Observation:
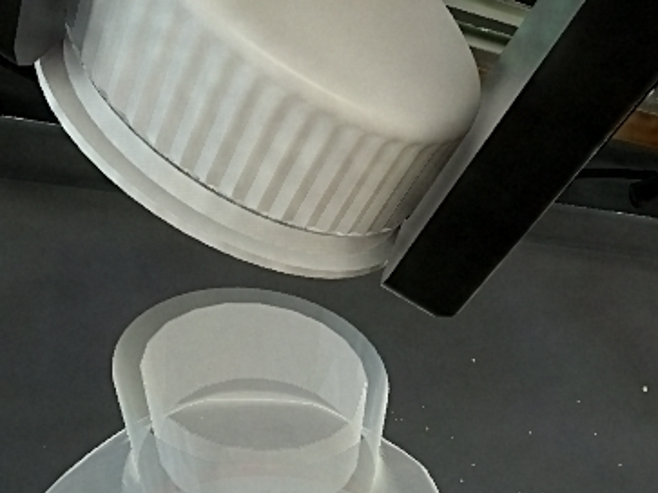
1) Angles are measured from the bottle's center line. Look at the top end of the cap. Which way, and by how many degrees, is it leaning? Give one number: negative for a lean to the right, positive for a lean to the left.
-18°

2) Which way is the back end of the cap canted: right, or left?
It's canted right.

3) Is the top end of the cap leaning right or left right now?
Right
